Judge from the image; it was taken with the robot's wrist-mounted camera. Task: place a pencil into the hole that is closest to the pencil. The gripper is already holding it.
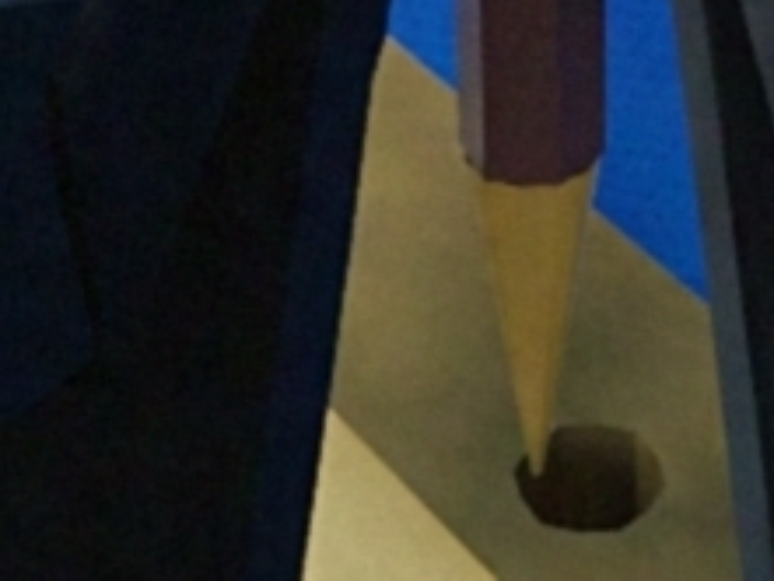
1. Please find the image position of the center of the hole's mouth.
(589, 477)
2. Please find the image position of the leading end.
(537, 471)
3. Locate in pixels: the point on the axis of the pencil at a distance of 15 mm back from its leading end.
(533, 232)
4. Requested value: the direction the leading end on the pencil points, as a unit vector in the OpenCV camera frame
[-0.01, 0.90, 0.43]
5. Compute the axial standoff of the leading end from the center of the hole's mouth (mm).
3
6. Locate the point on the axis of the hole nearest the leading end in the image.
(589, 437)
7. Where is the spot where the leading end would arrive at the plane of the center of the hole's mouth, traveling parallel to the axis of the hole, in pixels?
(538, 511)
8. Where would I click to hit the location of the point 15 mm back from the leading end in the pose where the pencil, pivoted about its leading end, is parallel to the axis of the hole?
(531, 249)
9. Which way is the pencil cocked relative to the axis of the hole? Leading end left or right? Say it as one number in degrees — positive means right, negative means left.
0
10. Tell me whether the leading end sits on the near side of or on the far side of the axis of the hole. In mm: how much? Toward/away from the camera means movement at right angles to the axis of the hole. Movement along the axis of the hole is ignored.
2 mm to the near side
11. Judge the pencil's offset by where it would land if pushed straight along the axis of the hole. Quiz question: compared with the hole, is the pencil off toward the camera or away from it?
Toward it
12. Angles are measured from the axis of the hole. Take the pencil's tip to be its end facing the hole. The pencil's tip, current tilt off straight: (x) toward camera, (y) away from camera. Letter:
x
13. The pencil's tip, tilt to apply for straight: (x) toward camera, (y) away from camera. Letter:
y
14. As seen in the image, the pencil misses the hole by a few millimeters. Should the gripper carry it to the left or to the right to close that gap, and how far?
To the right, 3 mm
